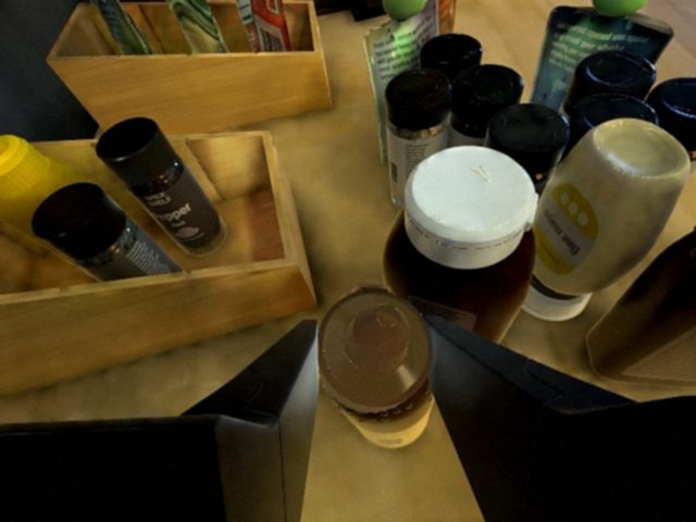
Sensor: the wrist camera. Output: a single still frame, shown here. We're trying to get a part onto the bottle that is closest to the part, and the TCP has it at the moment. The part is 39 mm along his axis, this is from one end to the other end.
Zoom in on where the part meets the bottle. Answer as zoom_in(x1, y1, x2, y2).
zoom_in(150, 162, 510, 522)
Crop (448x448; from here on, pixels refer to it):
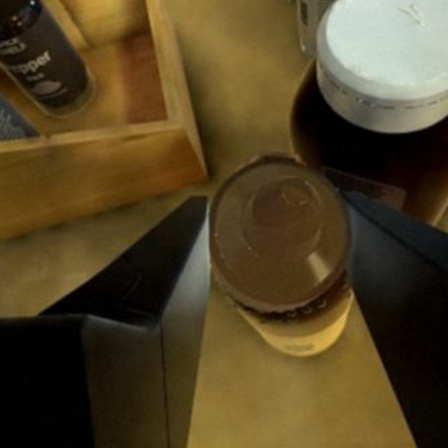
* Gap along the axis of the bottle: 7 mm
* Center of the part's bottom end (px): [272, 242]

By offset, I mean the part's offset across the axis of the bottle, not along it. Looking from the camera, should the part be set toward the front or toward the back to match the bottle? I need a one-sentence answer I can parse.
It should be set toward the back.

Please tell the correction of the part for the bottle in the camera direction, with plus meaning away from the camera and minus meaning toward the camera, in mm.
+16 mm
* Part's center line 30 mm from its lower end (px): [289, 206]
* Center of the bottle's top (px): [273, 190]

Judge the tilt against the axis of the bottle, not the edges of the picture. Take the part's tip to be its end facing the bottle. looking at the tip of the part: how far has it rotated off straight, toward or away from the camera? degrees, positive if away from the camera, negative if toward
+8.1°

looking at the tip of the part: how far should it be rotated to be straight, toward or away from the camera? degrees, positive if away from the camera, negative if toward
-8.1°
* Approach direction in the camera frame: [0.14, 0.53, 0.84]
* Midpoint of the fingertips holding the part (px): [263, 216]
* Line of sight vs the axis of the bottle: 24.4°
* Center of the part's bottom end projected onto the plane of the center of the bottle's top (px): [275, 252]
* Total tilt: 12.3°
